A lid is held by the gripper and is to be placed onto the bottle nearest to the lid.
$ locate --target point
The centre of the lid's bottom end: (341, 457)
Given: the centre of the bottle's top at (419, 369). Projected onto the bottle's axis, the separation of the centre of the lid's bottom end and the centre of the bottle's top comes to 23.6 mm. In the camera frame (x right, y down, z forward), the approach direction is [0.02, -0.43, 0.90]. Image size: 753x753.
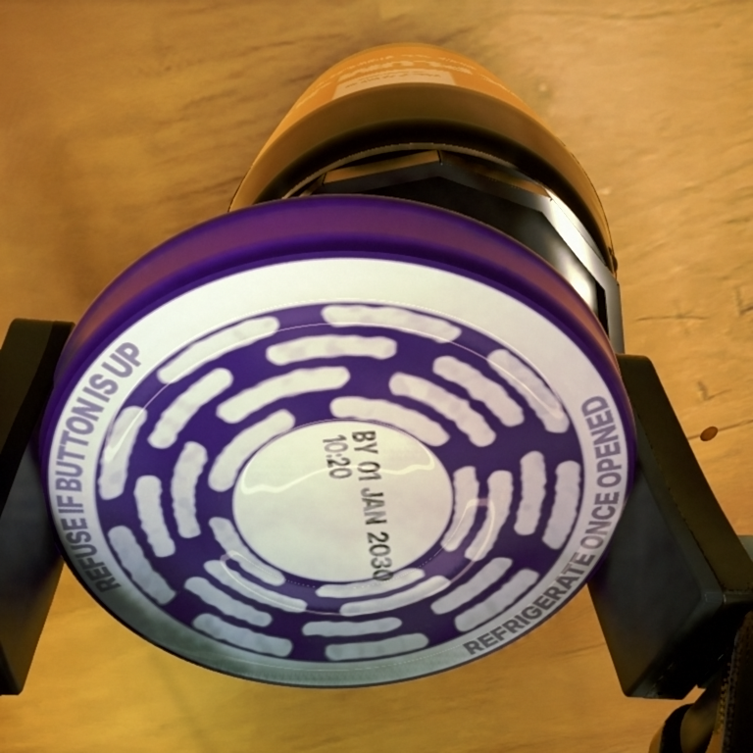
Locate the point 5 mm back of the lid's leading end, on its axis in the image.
(342, 486)

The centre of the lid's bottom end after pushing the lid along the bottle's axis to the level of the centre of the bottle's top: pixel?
(351, 372)

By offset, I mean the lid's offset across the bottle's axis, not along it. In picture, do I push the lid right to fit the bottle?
Yes

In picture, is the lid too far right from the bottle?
No

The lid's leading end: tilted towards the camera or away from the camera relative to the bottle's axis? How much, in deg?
9° towards

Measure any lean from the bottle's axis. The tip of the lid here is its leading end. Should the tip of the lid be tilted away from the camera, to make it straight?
Yes

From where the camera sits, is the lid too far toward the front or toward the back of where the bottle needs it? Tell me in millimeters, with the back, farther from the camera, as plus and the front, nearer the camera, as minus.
+0.7 mm

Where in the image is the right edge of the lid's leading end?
(618, 449)

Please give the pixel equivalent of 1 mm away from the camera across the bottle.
6.3

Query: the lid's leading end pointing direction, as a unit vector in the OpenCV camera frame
[-0.06, -0.57, 0.82]
